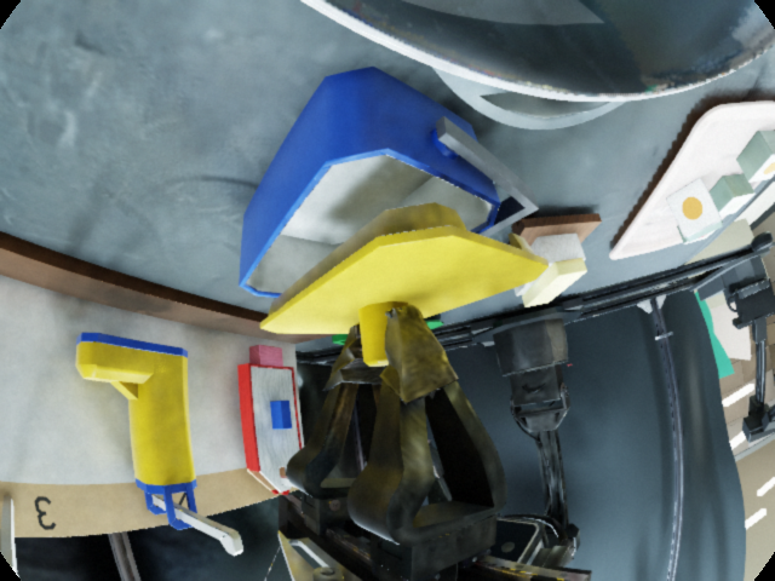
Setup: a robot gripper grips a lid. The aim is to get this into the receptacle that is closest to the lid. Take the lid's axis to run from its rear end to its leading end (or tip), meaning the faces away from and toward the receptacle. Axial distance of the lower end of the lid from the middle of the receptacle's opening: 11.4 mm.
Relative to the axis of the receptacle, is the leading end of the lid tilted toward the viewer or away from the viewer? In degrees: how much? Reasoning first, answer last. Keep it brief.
Leading end at [380, 277]
10 mm back along its center line: [383, 300]
If it were straight, that would be at [383, 300]
The difference has a component of 0.4 px away from the viewer
At about 0.72 px/mm, that's 0.4 / 0.72 = 0.6 mm
Its rear end leans asin(0.6 / 10) = 3° that way, so its leading end points toward the viewer
So: toward, 3 deg

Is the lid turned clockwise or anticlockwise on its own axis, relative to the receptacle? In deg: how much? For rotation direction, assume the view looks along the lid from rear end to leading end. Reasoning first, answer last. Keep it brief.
Across its leading end, its midline runs from [308, 269] to [435, 284]
Matched to the receptacle, that would run from [309, 268] to [434, 284]
So it's rolled about 1° anticlockwise
So: anticlockwise, 1 deg

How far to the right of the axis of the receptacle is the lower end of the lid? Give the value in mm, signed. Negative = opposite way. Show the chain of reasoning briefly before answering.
Leading end at [380, 277], receptacle at [351, 257]
Gap along the axis ≈ 11.4 mm
Pushed straight in, it lands at [377, 253]
Its miss has a component of 27.0 px to the right
Scale that way ≈ 2.31 px/mm
Offset = 27.0 / 2.31 = 11.7 mm
So: +11.7
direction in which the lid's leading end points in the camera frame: [-0.12, -0.96, 0.27]
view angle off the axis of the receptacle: 65 deg
